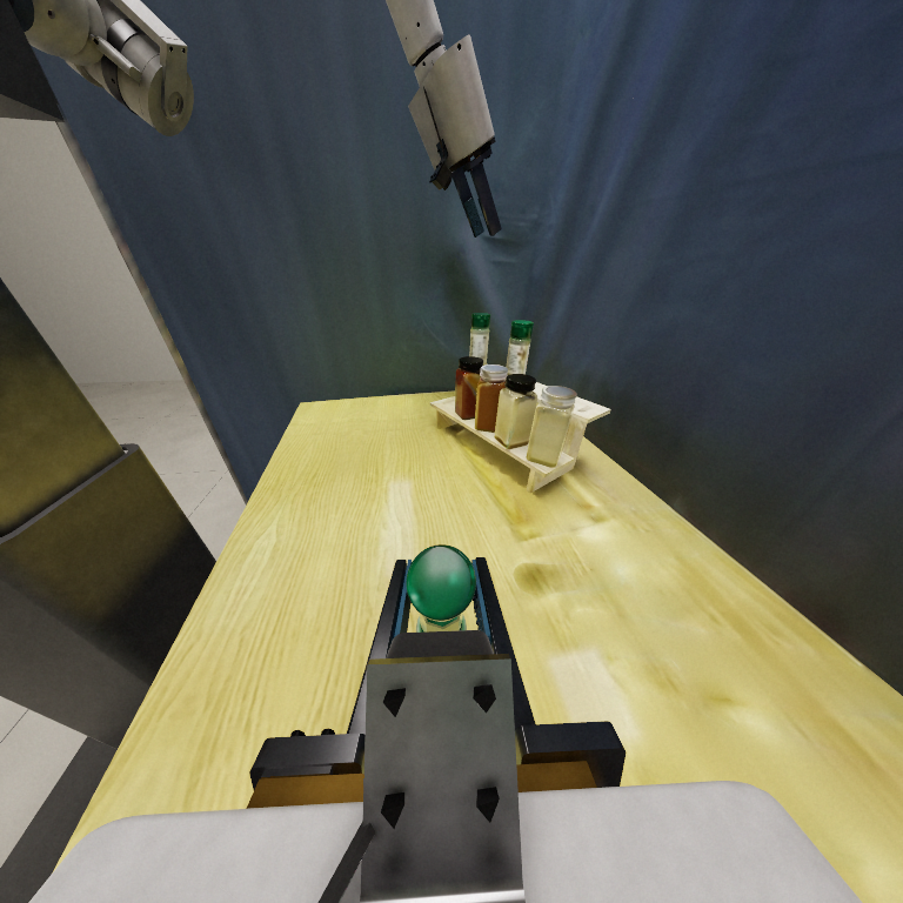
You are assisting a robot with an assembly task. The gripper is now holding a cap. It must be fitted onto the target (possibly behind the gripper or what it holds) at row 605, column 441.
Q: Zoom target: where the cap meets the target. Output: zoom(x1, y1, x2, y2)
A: zoom(320, 490, 530, 700)
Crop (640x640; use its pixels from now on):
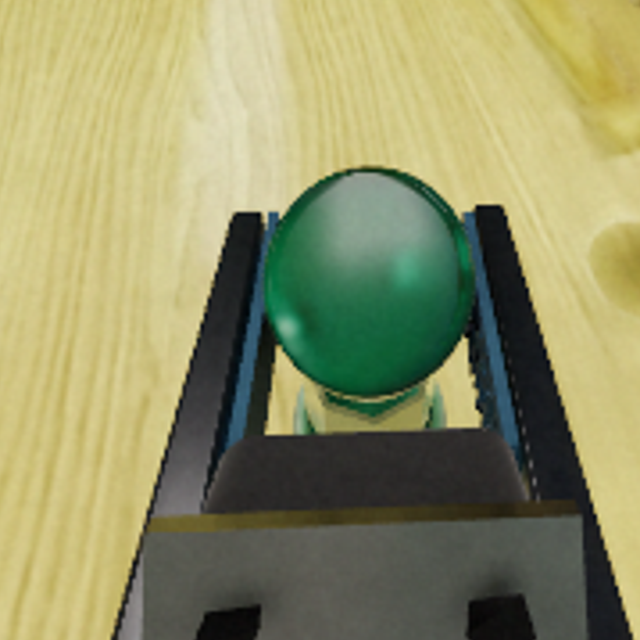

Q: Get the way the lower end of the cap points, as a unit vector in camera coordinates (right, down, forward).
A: [-0.03, 0.54, 0.84]

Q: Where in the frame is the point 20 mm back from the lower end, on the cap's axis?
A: (369,275)

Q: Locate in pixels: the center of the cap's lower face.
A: (369,293)

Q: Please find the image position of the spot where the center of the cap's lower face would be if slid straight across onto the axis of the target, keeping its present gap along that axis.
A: (370,252)

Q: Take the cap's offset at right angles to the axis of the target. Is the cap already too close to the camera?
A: Yes

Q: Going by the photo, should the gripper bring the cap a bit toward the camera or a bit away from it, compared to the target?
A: A bit away from the camera, 8.4 mm.

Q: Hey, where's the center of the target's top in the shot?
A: (370,352)

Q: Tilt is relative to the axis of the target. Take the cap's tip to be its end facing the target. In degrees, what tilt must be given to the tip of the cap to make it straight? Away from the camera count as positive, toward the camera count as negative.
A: -25°

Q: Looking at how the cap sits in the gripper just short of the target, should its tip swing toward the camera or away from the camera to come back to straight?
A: Its tip should swing 25° toward the camera.

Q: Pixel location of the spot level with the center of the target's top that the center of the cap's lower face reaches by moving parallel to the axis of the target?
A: (369,393)
